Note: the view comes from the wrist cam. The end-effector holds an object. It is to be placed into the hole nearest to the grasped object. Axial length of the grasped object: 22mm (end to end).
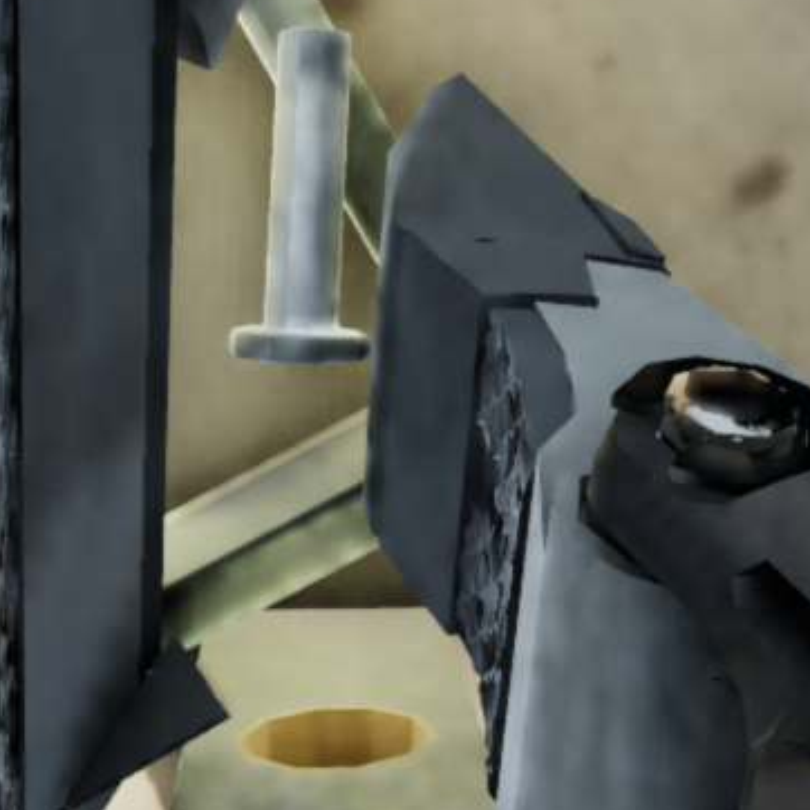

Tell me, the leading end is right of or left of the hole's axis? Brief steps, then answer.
Leading end at (299, 357), hole at (335, 736)
Gap along the axis ≈ 25.4 mm
Pushed straight in, it lands at (304, 740)
Its miss has a component of 30.5 px left
Scale that way ≈ 14.87 px/mm
Offset = 30.5 / 14.87 = 2.1 mm
Final answer: left
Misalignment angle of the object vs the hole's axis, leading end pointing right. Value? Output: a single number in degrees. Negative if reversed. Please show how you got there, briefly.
Leading end at (299, 357)
20 mm back along its center line: (313, 65)
If it were straight, that would be at (295, 64)
The difference has a component of 18.8 px right
At about 14.47 px/mm, that's 18.8 / 14.47 = 1.3 mm
Its tail end leans asin(1.3 / 20) = 4° that way, so its leading end points left
Final answer: -4
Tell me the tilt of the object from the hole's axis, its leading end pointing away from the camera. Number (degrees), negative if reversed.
0
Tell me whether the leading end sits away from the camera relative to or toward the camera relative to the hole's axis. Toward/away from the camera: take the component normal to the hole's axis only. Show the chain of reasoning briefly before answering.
Leading end at (299, 357), hole at (335, 736)
Gap along the axis ≈ 25.4 mm
Pushed straight in, it lands at (304, 740)
Its miss has a component of 3.4 px toward the camera
Scale that way ≈ 4.86 px/mm
Offset = 3.4 / 4.86 = 0.7 mm
Final answer: toward
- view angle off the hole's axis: 72 degrees
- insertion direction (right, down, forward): [0.01, 1.00, -0.08]
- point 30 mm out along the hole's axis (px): (328, 288)
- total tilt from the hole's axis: 4 degrees
